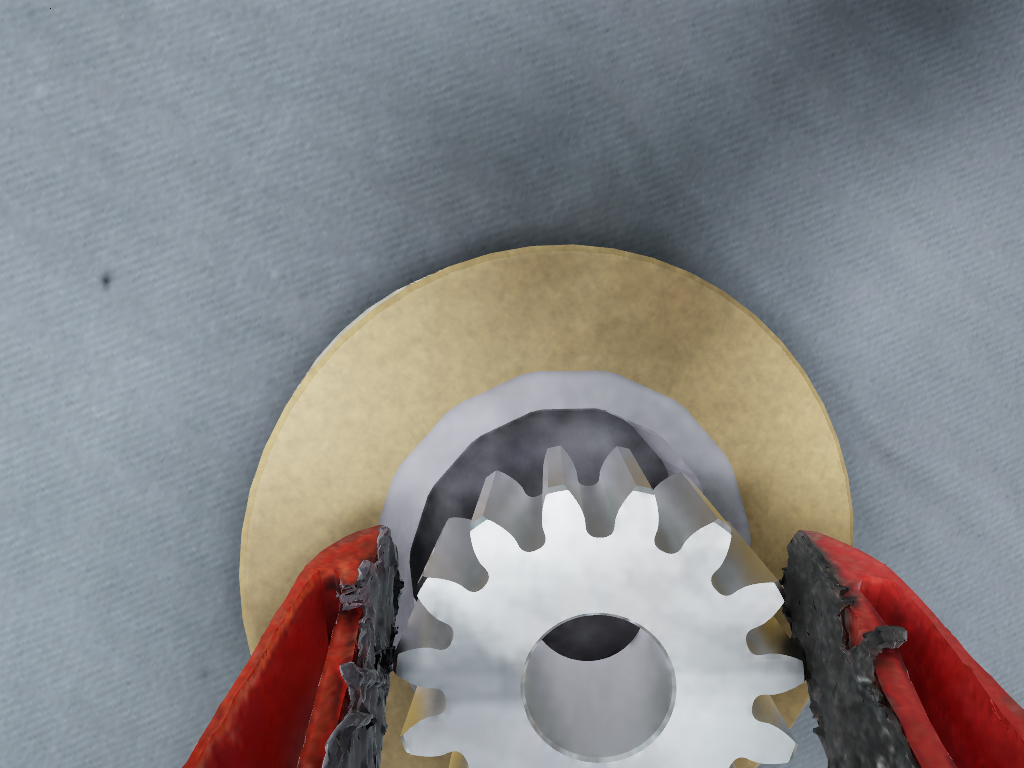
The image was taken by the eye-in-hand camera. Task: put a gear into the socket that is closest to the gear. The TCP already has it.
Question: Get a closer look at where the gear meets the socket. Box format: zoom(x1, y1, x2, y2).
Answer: zoom(350, 228, 890, 768)
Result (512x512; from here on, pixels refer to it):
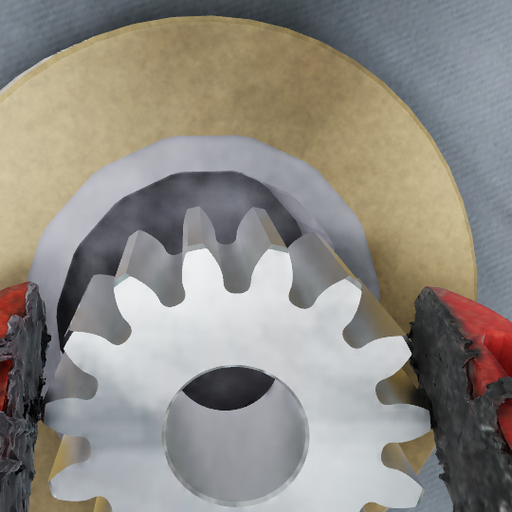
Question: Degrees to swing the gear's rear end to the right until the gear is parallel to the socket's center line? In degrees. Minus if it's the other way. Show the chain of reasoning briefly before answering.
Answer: Leading end at (224, 356)
20 mm back along its center line: (232, 415)
If it were straight, that would be at (271, 413)
The difference has a component of 37.8 px to the left
At about 8.43 px/mm, that's 37.8 / 8.43 = 4.5 mm
Its rear end leans asin(4.5 / 20) = 13° that way, so its leading end points to the right
Answer: 13
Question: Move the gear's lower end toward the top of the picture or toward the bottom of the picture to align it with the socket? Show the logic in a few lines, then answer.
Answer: Leading end at (224, 356), socket at (206, 318)
Gap along the axis ≈ 5.5 mm
Pushed straight in, it lands at (214, 343)
Its miss has a component of 25.9 px toward the bottom of the picture
Scale that way ≈ 6.78 px/mm
Offset = 25.9 / 6.78 = 3.8 mm
Answer: Up
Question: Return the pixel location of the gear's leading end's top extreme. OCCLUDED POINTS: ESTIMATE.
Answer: (225, 203)
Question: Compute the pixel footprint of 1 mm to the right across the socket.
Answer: 6.8
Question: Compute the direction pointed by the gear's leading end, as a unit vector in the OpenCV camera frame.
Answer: [0.04, -0.09, 1.00]
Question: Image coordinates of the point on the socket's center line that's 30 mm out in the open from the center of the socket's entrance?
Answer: (275, 396)
